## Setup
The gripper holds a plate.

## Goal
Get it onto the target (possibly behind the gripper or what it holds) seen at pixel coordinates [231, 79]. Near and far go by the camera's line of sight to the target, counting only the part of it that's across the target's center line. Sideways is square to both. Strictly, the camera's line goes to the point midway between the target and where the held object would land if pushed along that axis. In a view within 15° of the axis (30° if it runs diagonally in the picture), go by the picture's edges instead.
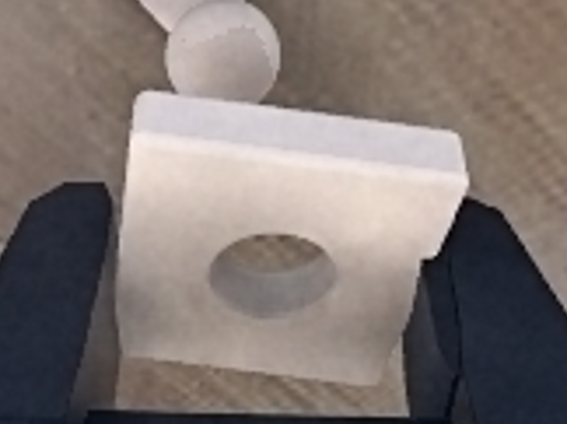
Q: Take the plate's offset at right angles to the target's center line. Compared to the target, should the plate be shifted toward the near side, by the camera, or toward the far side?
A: Toward the near side, 9.2 mm.
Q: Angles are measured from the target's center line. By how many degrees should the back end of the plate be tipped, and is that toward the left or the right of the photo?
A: 14.4°, toward the right.
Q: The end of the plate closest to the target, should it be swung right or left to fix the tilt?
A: It should be swung left.
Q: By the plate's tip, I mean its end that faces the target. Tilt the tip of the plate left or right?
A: Left
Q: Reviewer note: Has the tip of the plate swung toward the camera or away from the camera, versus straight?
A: The tip has swung 10.5° toward the camera.
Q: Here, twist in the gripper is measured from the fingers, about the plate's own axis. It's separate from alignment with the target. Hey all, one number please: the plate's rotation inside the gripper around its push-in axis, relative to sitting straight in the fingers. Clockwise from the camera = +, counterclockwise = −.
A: 9.3°
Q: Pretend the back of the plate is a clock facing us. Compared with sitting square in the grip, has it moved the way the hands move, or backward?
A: It has moved the way the hands move, 9.3°.
